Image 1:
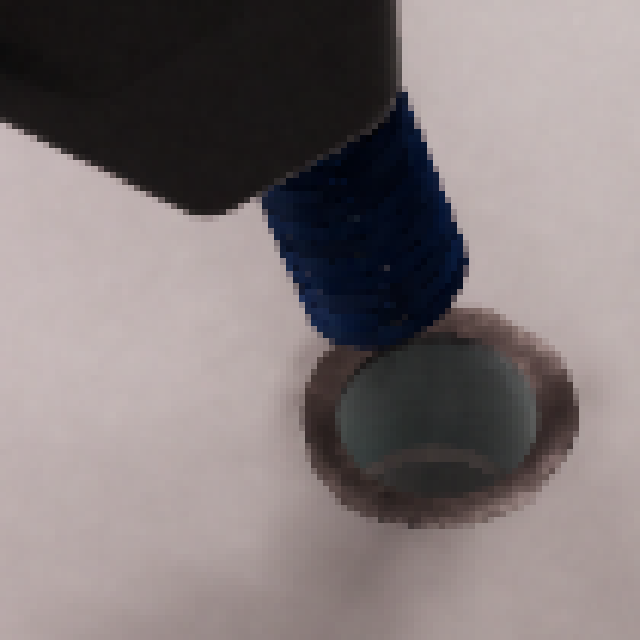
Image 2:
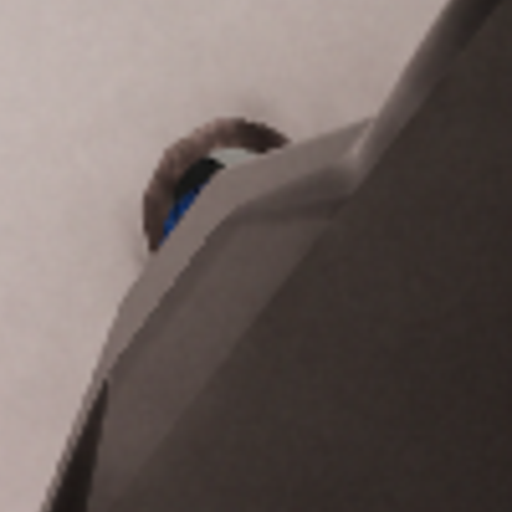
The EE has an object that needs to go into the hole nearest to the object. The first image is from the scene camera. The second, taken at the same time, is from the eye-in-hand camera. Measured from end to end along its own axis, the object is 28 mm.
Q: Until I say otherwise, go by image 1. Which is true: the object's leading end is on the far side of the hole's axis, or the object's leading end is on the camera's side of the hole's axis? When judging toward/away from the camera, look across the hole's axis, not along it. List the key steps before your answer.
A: Image 1: leading end at (387, 283), hole at (438, 415)
Image 2: leading end at (222, 239), hole at (235, 221)
Let g be the gap along the axis, d the offset away from image 1's camera, and s the offset to the right in image 1
s ≈ -2.5 mm
In image 1 it looks 6.0 mm out along the axis: 0.59 g + 0.81 d = 6.0
In image 2 it looks -0.8 mm out along the axis: 0.37 g - 0.84 d + 0.39 s = -0.8
Solving: g = 6.5 mm, d = 2.7 mm
Final answer: Far side
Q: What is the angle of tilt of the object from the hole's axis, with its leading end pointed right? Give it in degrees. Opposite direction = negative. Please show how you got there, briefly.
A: Leading end at (387, 283)
10 mm back along its center line: (331, 144)
If it were straight, that would be at (389, 150)
The difference has a component of 58.3 px left
At about 22.11 px/mm, that's 58.3 / 22.11 = 2.6 mm
Its back end leans asin(2.6 / 10) = 15° that way, so its leading end points right
Final answer: 15
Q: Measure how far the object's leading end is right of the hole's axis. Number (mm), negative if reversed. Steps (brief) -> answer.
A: Leading end at (387, 283), hole at (438, 415)
Gap along the axis ≈ 6.5 mm
Pushed straight in, it lands at (385, 367)
Its miss has a component of 53.4 px left
Scale that way ≈ 21.54 px/mm
Offset = 53.4 / 21.54 = 2.5 mm
Final answer: -2.5
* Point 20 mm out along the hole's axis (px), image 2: (364, 219)
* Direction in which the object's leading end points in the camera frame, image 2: [-0.20, -0.11, 0.97]
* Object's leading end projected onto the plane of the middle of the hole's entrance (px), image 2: (185, 239)
